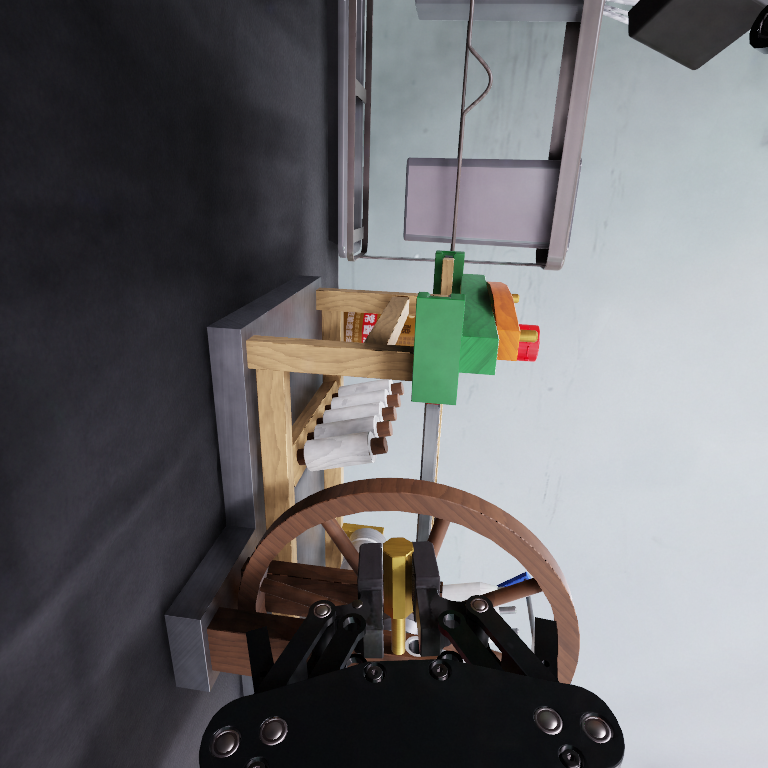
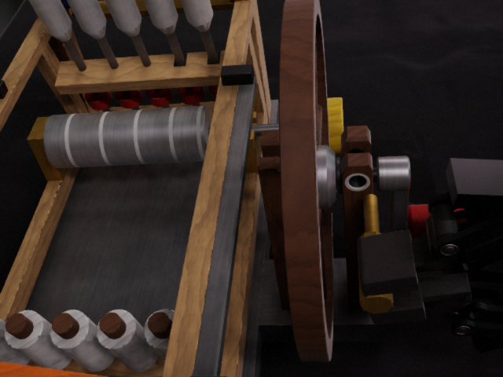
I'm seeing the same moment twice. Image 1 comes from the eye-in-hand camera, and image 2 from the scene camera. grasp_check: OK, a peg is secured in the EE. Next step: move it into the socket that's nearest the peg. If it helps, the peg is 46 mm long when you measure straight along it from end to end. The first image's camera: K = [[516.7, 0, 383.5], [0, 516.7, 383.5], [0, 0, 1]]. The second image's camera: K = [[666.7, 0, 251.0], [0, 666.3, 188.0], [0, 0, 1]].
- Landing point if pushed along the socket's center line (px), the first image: (398, 654)
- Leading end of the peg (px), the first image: (398, 651)
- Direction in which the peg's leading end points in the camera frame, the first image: [0.01, 0.93, 0.36]

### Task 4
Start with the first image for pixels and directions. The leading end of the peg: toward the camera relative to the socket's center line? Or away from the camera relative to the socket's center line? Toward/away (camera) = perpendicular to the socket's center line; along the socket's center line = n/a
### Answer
Toward
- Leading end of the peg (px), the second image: (370, 196)
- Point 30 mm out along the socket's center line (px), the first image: (419, 581)
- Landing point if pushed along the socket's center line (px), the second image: (370, 193)
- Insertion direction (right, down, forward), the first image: [0.00, 0.93, 0.36]
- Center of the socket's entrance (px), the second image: (357, 182)

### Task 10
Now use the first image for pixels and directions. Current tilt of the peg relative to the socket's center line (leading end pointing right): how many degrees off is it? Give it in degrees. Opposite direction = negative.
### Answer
1
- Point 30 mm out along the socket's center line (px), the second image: (360, 248)
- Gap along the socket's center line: 2 mm
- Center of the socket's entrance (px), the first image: (417, 646)

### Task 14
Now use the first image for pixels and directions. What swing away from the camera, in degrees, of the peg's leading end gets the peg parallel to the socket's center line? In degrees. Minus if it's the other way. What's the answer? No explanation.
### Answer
0
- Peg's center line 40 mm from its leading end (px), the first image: (398, 561)
